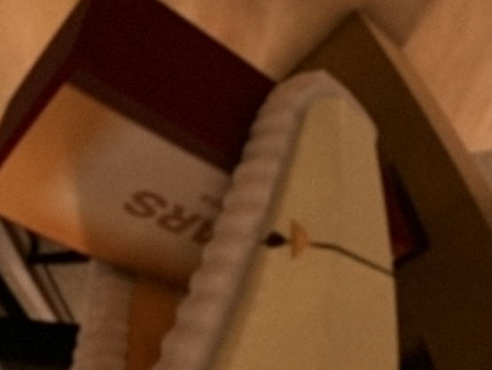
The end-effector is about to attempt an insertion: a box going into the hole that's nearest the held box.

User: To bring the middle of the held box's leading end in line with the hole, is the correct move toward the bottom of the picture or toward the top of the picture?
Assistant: up
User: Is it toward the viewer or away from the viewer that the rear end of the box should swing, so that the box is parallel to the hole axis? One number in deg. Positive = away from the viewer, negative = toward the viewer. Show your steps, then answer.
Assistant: Leading end at (331, 241)
50 mm back along its center line: (231, 193)
If it were straight, that would be at (230, 203)
The difference has a component of 3.3 px away from the viewer
At about 1.95 px/mm, that's 3.3 / 1.95 = 1.7 mm
Its rear end leans asin(1.7 / 50) = 2° that way, so its leading end points toward the viewer
Final answer: -2
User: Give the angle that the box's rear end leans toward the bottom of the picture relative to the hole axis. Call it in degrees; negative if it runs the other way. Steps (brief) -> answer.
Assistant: Leading end at (331, 241)
50 mm back along its center line: (231, 193)
If it were straight, that would be at (230, 203)
The difference has a component of 9.5 px toward the top of the picture
At about 3.26 px/mm, that's 9.5 / 3.26 = 2.9 mm
Its rear end leans asin(2.9 / 50) = 3° that way, so its leading end points toward the bottom of the picture
Final answer: -3
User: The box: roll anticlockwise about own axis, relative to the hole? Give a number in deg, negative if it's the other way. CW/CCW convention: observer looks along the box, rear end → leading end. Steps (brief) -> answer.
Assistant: Across its leading end, its midline runs from (272, 275) to (397, 197)
Matched to the hole, that would run from (272, 276) to (396, 196)
So it's rolled about 1° clockwise
Final answer: -1
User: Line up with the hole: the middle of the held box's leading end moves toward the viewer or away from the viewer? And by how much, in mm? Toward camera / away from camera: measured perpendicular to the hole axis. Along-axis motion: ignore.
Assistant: away, 8.5 mm
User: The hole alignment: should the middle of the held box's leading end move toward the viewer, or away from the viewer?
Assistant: away
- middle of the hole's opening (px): (352, 241)
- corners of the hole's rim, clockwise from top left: (289, 235), (392, 161), (432, 246), (309, 317)
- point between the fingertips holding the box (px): (220, 186)
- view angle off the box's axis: 42 deg
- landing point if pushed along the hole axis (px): (365, 253)
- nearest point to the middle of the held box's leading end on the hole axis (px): (318, 228)
